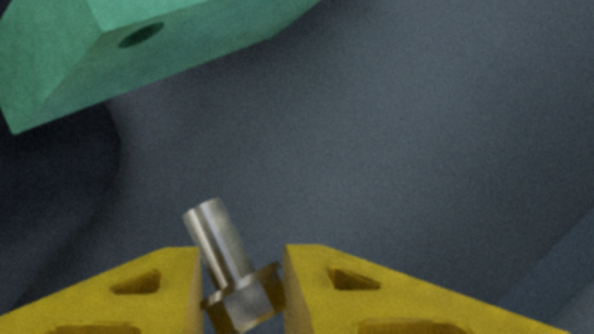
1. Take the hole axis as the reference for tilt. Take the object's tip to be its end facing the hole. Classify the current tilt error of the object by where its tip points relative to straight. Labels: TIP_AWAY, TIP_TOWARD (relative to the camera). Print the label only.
TIP_AWAY

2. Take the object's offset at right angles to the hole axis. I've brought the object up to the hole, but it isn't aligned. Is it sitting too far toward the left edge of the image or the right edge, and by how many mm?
The left edge, 4 mm

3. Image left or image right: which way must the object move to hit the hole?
Image right

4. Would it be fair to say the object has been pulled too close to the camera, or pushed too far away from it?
pulled

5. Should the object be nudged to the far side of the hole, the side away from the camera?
Yes

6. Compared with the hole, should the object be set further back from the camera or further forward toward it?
Further back
